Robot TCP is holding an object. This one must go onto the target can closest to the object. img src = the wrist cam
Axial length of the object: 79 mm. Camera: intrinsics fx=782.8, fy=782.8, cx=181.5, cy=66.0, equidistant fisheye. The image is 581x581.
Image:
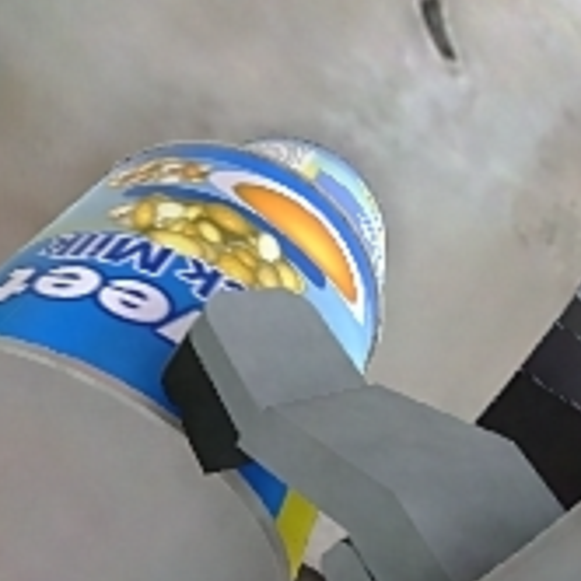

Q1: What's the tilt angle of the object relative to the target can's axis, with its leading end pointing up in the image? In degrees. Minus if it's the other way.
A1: +14
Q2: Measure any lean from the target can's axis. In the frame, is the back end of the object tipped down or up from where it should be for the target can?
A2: down
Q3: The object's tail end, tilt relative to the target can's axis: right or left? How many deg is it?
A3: 6° left
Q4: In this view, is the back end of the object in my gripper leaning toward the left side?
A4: Yes
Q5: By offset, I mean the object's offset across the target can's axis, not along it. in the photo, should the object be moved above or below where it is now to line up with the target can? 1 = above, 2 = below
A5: 2
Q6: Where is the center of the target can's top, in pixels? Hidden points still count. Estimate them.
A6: [237, 311]
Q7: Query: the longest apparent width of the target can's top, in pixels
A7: 288
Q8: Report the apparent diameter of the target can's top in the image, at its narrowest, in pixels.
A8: 262
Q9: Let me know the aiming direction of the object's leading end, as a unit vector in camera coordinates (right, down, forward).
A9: [0.36, -0.26, 0.89]
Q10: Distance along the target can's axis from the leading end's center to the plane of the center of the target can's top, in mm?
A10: 20.7 mm
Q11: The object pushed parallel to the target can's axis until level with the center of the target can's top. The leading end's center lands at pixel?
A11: [236, 267]
